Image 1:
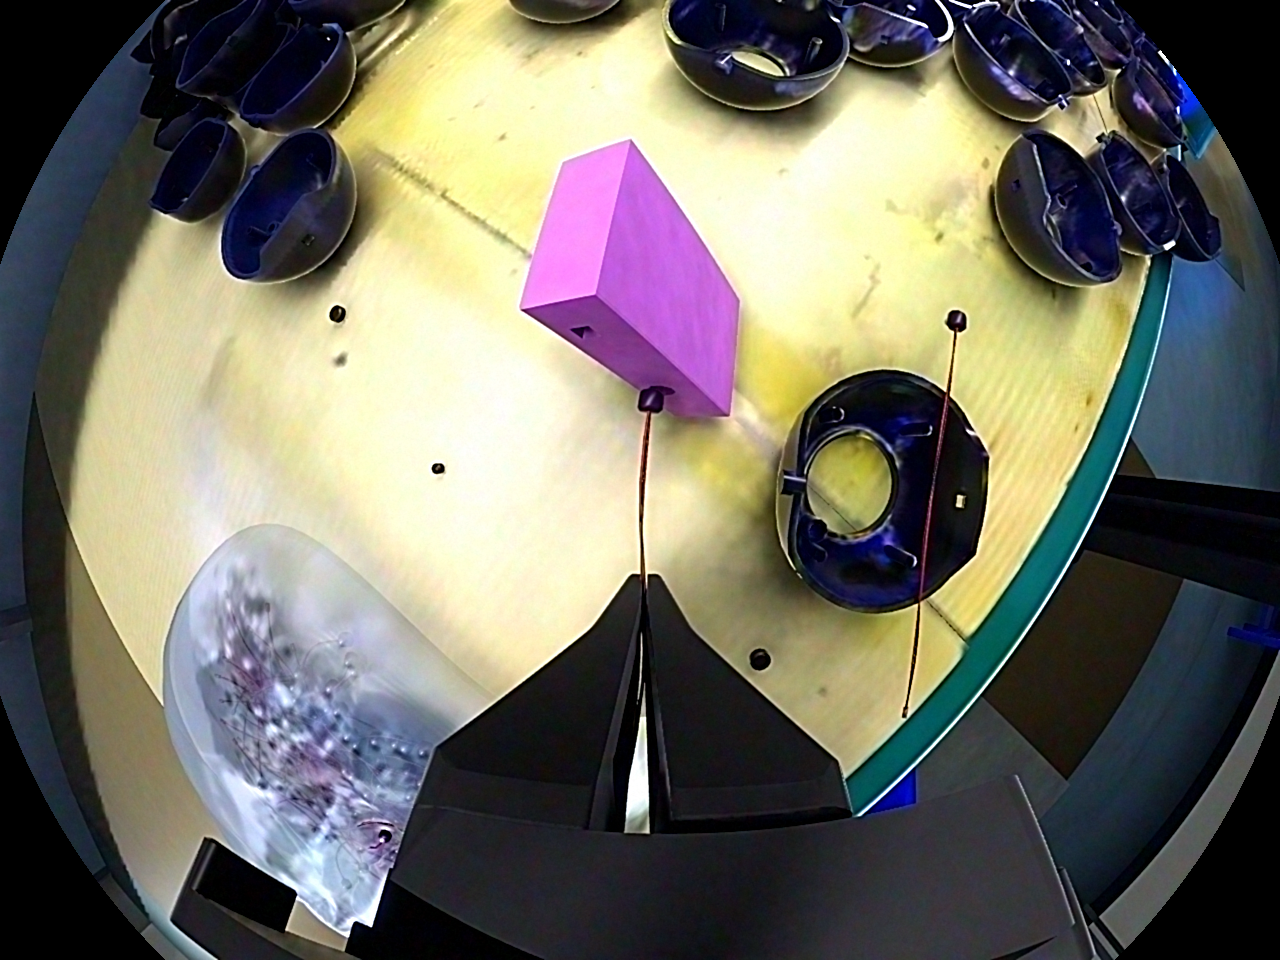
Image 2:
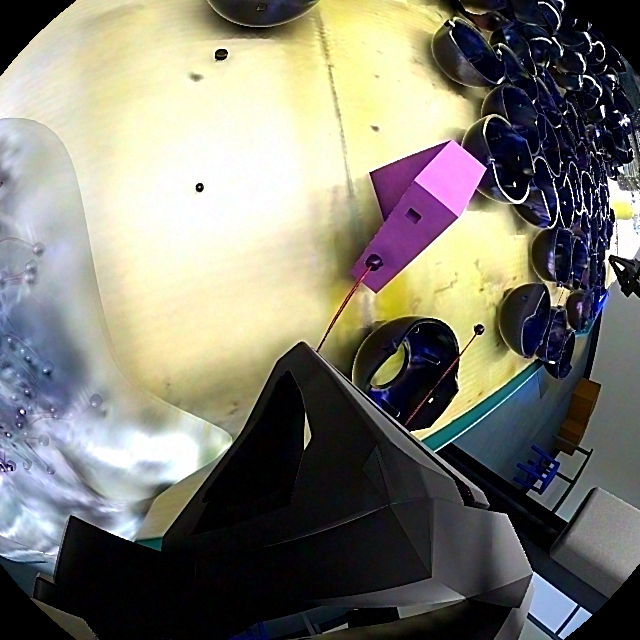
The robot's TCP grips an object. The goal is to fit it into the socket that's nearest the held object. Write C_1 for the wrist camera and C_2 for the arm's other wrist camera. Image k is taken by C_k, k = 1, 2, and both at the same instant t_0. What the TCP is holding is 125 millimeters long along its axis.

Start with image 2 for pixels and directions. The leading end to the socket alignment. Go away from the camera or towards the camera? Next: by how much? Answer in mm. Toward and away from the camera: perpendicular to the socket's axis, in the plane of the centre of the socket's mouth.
away, 4.3 mm
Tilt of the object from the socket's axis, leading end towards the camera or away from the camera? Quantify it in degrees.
towards, 1.2°
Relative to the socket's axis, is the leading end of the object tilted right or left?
left
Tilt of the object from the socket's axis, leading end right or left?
left
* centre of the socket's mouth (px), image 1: (662, 390)
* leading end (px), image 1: (651, 391)
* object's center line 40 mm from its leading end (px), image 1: (637, 558)
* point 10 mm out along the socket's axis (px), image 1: (657, 429)
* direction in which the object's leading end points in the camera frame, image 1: [0.08, -0.99, 0.13]
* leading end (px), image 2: (376, 258)
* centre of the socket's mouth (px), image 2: (375, 261)
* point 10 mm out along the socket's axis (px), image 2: (363, 276)
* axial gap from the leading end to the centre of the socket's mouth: 1.7 mm
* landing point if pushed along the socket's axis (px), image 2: (378, 255)
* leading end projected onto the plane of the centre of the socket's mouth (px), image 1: (652, 385)
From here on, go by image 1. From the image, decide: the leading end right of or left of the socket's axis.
left
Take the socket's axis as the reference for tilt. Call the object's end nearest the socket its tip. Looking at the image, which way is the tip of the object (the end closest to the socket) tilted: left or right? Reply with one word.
left
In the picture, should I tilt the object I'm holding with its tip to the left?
No
